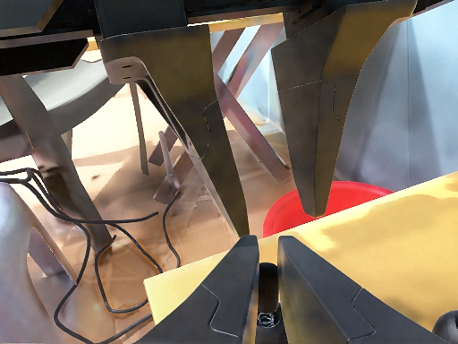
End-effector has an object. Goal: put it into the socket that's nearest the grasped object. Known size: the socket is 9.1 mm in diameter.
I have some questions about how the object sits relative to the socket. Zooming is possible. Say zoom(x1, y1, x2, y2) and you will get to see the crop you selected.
zoom(210, 244, 310, 344)
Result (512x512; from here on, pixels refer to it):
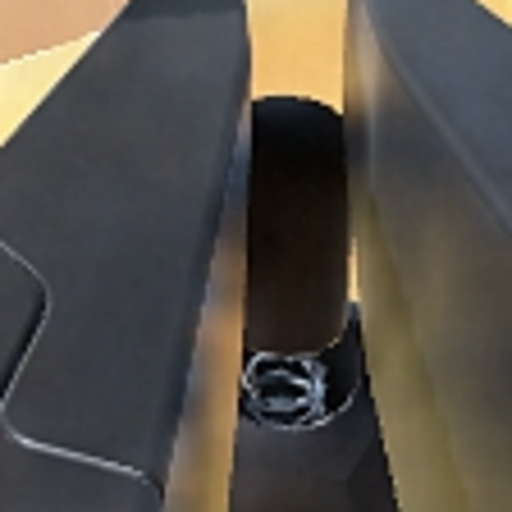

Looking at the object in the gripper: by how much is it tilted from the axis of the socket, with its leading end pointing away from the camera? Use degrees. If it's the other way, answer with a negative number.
-20

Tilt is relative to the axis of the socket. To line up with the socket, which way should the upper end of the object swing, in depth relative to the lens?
Toward the lens

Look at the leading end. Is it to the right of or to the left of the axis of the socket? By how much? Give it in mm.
0.0 mm

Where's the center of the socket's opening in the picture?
(283, 357)

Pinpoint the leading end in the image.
(282, 322)

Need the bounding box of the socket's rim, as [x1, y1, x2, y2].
[207, 293, 359, 426]

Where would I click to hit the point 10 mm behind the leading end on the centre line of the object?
(286, 165)

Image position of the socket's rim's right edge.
(361, 357)

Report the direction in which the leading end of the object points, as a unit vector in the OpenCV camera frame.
[-0.01, 0.98, 0.21]

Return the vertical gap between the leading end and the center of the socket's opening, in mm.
3.0 mm

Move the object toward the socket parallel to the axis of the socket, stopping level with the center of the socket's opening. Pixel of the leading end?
(283, 354)

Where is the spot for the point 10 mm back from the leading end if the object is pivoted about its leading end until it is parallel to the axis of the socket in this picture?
(277, 206)
